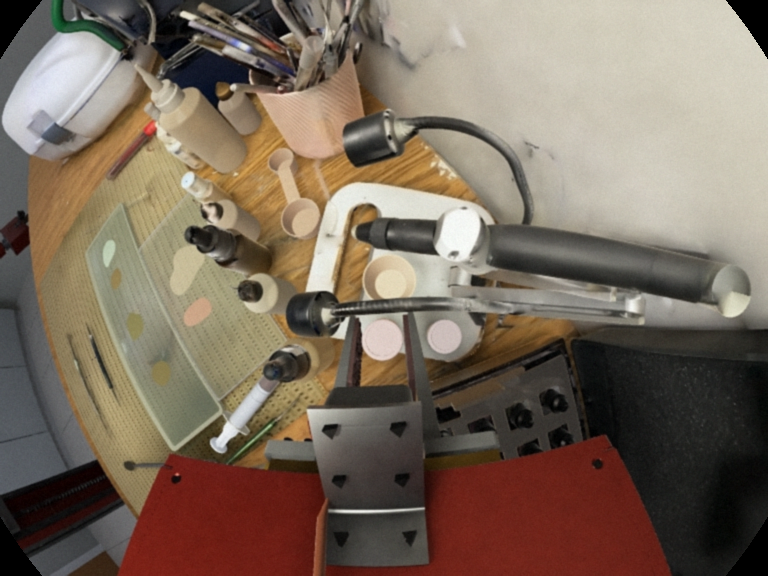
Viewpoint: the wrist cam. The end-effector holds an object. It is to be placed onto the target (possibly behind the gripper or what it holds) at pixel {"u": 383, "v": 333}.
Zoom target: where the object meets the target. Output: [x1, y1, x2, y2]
[330, 270, 430, 370]
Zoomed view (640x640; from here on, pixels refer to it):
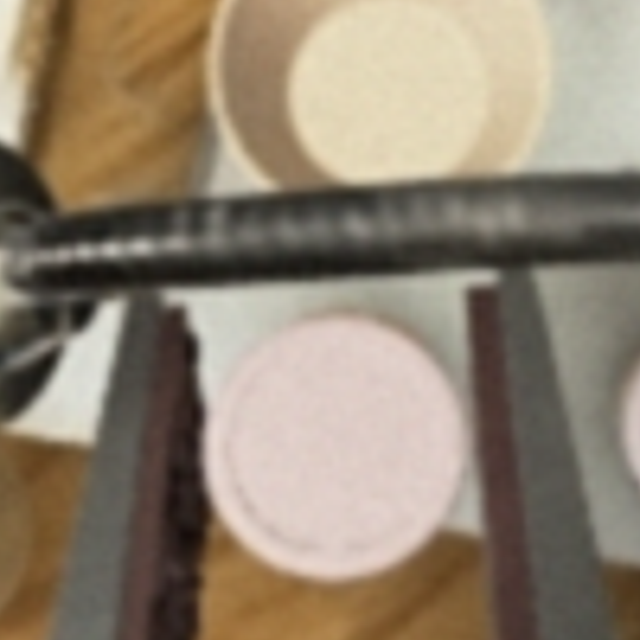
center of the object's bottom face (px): x=337, y=450
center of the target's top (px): x=340, y=408
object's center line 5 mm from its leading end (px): x=333, y=446
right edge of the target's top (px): x=441, y=408
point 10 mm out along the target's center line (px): x=333, y=413
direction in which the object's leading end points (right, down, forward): [0.06, 0.24, 0.97]
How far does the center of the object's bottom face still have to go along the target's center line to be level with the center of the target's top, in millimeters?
Hard to tell from nearly end-on: roughly 24 to 46 mm. A side view would settle it.
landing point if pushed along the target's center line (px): x=357, y=429
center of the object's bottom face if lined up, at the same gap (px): x=317, y=426
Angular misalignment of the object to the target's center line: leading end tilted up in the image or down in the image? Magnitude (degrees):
Unclear from this view: probably between 7° up and 21° down. I'd look again from closer, or from another side.
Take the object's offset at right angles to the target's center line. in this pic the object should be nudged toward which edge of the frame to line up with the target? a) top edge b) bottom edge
a
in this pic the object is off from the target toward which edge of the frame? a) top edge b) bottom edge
b
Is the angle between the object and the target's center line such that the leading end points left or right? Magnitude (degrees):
Unclear from this view: probably between 25° left and 4° right. A closer look or another angle would help.
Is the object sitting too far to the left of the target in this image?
No
